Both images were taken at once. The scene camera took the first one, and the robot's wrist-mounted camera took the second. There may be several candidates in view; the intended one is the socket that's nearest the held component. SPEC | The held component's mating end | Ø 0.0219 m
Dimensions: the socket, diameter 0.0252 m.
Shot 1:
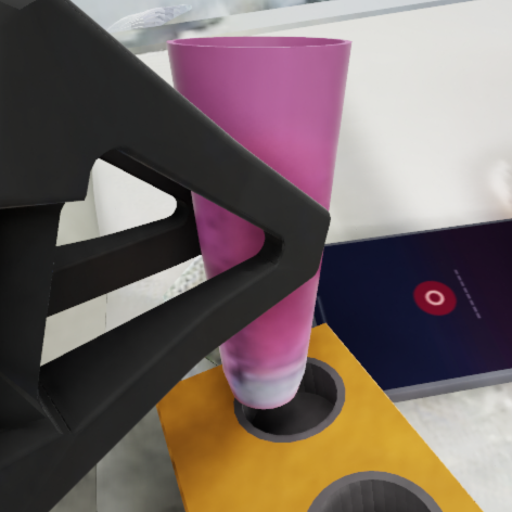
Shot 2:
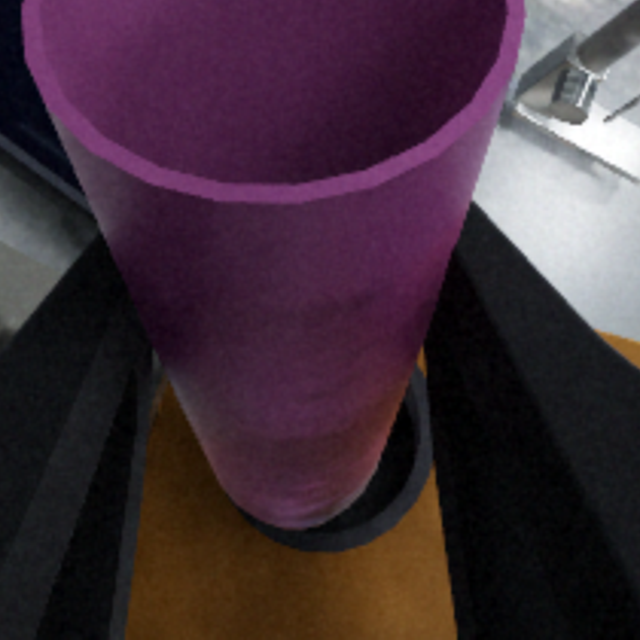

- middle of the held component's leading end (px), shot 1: (264, 386)
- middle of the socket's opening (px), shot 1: (289, 395)
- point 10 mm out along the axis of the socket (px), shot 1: (283, 367)
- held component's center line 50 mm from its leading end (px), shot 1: (262, 205)
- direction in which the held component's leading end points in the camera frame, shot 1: [0.00, 0.92, 0.38]
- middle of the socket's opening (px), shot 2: (323, 423)
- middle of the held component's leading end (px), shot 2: (296, 455)
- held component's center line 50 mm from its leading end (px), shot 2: (288, 241)
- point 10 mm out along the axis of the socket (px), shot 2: (322, 404)
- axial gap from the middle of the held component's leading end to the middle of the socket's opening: 4 mm
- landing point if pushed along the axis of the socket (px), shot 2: (297, 462)
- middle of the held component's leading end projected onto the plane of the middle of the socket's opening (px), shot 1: (267, 398)
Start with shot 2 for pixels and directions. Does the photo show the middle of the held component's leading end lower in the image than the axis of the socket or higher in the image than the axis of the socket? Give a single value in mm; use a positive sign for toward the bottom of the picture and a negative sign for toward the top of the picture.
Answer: 5
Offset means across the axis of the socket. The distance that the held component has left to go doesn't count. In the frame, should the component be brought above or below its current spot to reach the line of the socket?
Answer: Above
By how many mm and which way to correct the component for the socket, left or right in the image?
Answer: 3 mm right
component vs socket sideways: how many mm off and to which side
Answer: 3 mm, left
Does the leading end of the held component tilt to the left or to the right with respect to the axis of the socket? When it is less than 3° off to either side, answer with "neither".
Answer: neither
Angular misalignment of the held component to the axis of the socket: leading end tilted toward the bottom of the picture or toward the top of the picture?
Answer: down
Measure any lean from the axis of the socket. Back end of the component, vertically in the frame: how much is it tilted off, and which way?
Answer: 10°, up
